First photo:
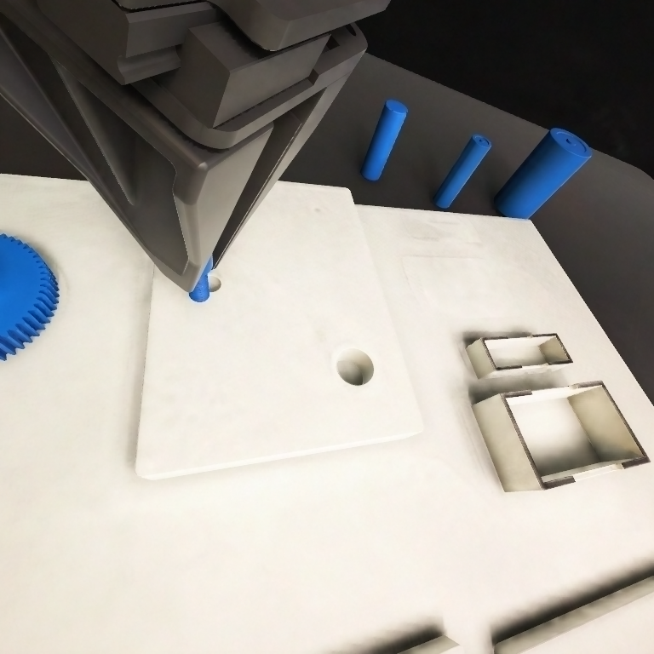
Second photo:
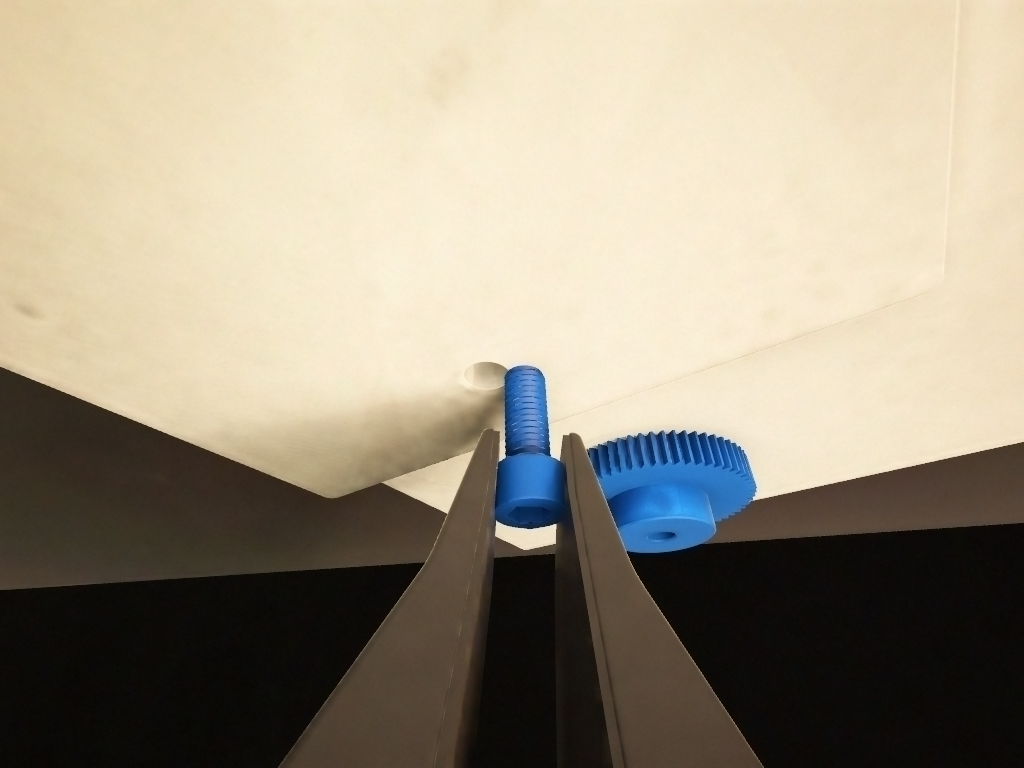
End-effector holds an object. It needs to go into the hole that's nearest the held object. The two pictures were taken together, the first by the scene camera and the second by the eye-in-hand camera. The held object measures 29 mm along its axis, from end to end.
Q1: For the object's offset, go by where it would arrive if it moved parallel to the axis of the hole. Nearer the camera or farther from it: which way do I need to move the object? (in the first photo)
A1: Farther from it.
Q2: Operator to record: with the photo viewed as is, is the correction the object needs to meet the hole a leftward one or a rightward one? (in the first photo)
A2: Rightward
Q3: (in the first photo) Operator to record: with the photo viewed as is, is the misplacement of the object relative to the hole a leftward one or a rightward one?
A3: Leftward
